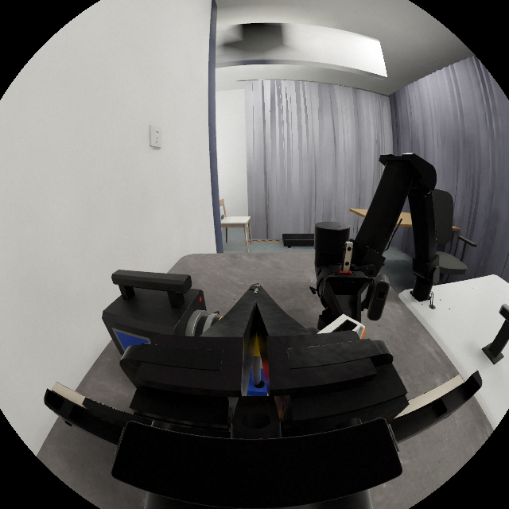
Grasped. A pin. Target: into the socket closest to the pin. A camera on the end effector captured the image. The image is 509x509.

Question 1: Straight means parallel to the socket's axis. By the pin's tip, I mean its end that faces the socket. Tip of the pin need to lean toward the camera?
Yes
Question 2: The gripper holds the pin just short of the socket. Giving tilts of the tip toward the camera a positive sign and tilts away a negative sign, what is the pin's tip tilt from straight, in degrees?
-4°
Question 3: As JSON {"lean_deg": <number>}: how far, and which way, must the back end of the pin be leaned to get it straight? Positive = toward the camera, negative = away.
{"lean_deg": -4}
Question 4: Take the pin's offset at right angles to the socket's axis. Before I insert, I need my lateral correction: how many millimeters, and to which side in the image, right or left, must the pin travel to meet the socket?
2.4 mm, right
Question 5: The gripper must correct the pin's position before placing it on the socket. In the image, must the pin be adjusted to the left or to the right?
To the right
